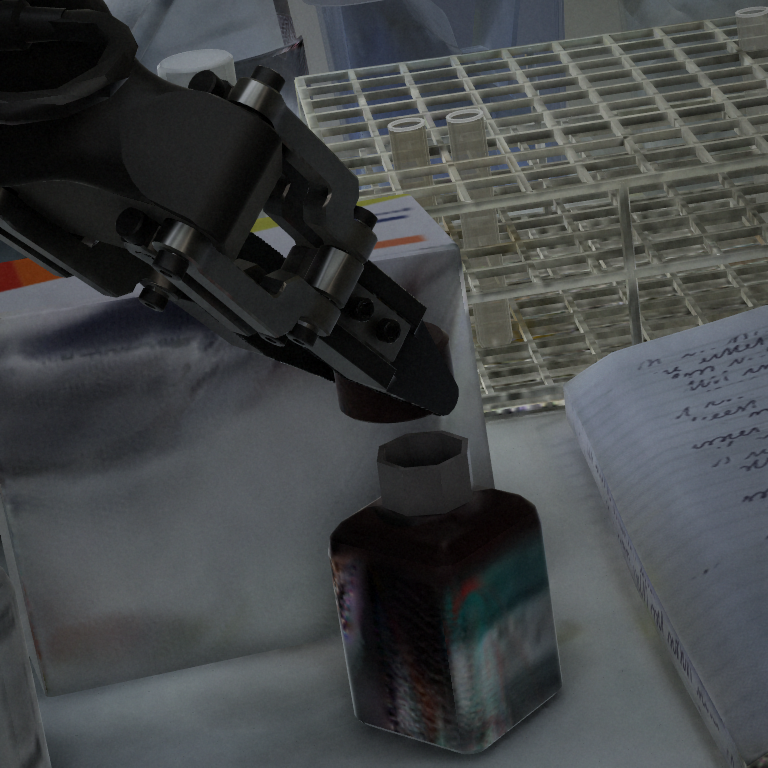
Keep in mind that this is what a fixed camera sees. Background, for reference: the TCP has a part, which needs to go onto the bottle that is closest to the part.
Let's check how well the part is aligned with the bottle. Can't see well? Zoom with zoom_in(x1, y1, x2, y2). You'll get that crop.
zoom_in(300, 310, 540, 550)
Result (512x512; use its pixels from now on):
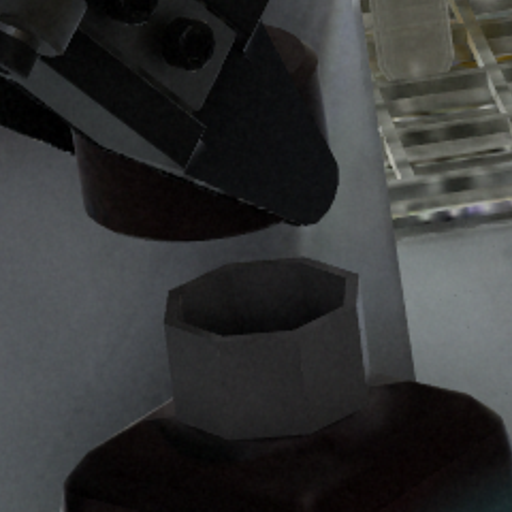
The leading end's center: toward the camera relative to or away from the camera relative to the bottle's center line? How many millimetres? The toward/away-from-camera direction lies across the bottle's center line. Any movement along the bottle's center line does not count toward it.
away, 2.8 mm
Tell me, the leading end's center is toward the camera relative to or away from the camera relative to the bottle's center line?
away
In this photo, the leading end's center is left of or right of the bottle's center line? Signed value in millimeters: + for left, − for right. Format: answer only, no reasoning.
+4.3
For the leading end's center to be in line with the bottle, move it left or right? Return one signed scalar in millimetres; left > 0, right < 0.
-4.3
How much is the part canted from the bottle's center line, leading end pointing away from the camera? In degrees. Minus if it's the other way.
0
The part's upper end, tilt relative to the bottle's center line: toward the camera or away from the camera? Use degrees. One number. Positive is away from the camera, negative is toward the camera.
0
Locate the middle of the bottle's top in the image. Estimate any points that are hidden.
(262, 298)
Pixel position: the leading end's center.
(209, 193)
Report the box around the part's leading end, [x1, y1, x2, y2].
[84, 143, 335, 245]
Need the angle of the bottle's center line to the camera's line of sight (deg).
66 degrees
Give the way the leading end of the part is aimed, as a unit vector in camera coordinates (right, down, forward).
[0.12, 0.92, 0.38]
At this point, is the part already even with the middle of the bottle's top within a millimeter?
no
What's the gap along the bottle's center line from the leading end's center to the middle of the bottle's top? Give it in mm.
11.9 mm
